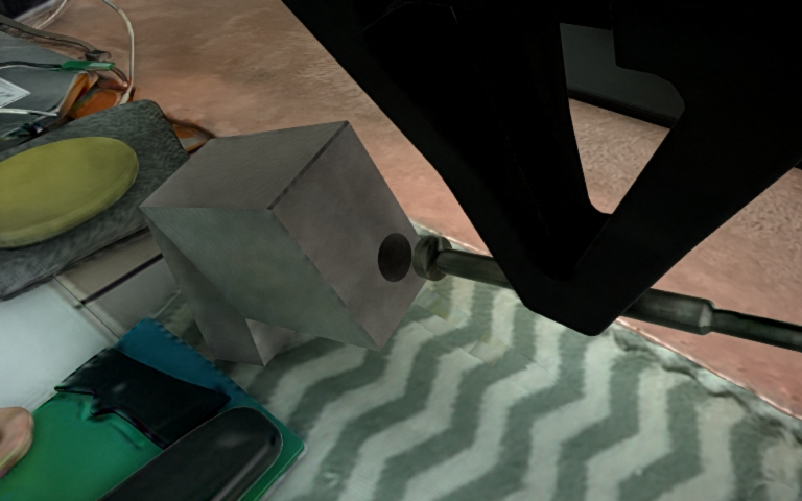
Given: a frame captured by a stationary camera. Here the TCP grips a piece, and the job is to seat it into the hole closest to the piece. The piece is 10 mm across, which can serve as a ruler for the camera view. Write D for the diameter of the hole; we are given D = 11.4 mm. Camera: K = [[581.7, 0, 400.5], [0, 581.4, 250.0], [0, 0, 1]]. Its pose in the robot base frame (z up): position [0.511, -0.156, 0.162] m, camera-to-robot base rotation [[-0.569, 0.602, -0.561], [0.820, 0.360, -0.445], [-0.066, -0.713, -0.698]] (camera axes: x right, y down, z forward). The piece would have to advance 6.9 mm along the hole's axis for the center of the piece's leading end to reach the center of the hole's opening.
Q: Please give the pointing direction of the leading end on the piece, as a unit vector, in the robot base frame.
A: [-0.09, -0.94, -0.33]
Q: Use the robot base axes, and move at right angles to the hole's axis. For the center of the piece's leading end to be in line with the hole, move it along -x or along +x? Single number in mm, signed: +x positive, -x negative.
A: 2.4
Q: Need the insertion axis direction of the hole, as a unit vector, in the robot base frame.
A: [0.01, -0.93, -0.38]
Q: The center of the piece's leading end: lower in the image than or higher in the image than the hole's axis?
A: higher
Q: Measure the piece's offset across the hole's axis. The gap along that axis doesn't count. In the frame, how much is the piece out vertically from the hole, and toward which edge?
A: 0.9 mm, toward the top edge
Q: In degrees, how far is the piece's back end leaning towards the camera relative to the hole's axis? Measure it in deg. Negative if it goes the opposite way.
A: 2.1
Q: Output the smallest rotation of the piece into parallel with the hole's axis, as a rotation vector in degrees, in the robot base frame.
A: [3, -2, 5]
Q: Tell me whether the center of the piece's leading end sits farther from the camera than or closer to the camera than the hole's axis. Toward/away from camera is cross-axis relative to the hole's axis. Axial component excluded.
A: farther
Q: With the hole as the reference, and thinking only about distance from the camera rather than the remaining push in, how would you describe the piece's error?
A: Further from the camera than the target
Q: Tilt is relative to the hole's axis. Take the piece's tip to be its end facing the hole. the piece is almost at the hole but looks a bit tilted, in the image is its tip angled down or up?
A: its tip is angled up.
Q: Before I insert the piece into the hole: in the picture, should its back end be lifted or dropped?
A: Lifted
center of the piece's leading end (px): [425, 256]
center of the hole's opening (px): [395, 257]
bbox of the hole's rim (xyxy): [377, 232, 411, 282]
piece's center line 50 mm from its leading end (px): [645, 304]
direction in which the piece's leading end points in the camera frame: [-0.70, -0.15, 0.70]
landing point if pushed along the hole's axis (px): [402, 254]
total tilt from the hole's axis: 6.0°
